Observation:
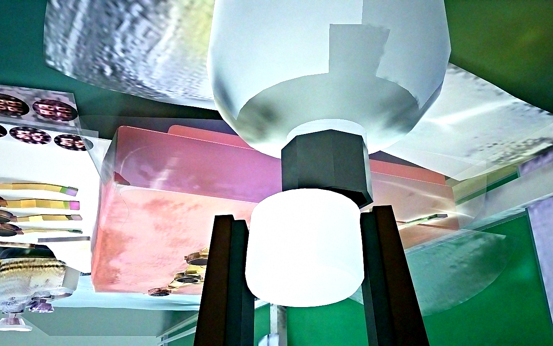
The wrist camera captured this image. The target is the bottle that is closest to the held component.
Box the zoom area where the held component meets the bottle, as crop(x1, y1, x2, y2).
crop(180, 106, 420, 346)
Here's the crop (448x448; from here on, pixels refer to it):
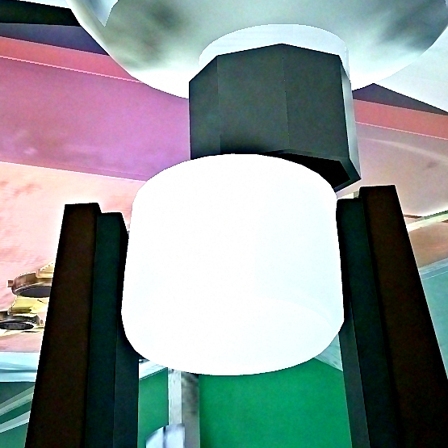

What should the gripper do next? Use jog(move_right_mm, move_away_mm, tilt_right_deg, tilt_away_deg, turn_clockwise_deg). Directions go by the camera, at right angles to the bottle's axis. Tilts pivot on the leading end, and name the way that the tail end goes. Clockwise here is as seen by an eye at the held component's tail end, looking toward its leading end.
jog(6.2, -0.5, 0, 14, 0)
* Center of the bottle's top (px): [277, 179]
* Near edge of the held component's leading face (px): [228, 153]
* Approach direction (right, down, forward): [-0.02, -0.92, 0.39]
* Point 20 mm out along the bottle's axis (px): [287, 326]
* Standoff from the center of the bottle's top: 4.1 mm
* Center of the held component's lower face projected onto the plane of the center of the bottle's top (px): [233, 182]
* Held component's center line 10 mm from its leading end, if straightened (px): [237, 283]
